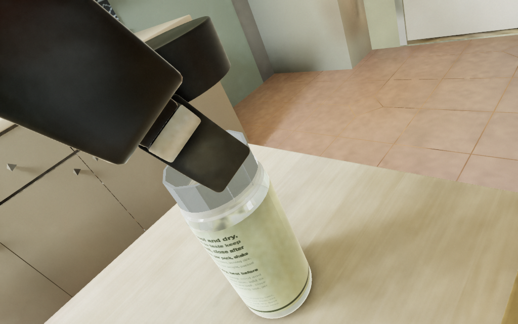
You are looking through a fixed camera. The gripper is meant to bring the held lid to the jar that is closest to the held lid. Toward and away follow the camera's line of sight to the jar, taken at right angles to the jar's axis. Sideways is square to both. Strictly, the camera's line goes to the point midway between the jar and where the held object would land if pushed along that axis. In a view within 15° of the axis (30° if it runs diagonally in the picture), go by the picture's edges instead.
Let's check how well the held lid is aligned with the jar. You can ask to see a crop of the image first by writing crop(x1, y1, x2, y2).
crop(70, 10, 290, 230)
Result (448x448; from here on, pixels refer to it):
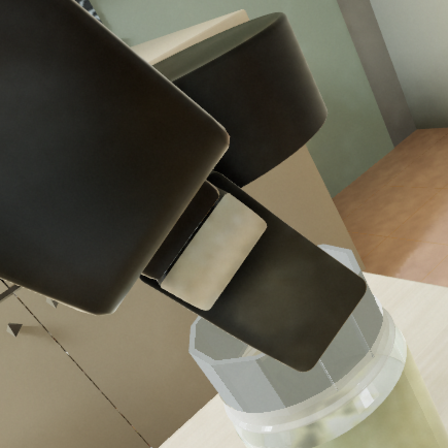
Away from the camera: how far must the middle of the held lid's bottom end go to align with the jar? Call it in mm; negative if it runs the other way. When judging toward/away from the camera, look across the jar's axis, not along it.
-2.1
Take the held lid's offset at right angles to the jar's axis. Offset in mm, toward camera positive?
-2.1 mm
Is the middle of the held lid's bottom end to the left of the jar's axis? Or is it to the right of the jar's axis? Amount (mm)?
4.9 mm right
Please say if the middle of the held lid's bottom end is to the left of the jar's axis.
no
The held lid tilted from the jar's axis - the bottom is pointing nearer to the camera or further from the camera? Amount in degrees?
0°
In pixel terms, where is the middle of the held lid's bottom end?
(220, 163)
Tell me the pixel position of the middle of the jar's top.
(272, 299)
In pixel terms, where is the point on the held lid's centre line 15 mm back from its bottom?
(181, 93)
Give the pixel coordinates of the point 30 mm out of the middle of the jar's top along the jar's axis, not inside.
(204, 183)
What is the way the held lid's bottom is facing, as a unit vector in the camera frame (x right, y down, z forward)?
[0.36, 0.77, 0.52]
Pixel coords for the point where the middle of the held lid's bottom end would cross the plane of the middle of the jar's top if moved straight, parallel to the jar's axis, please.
(288, 285)
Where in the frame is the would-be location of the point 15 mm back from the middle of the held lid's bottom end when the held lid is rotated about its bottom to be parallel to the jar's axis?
(180, 93)
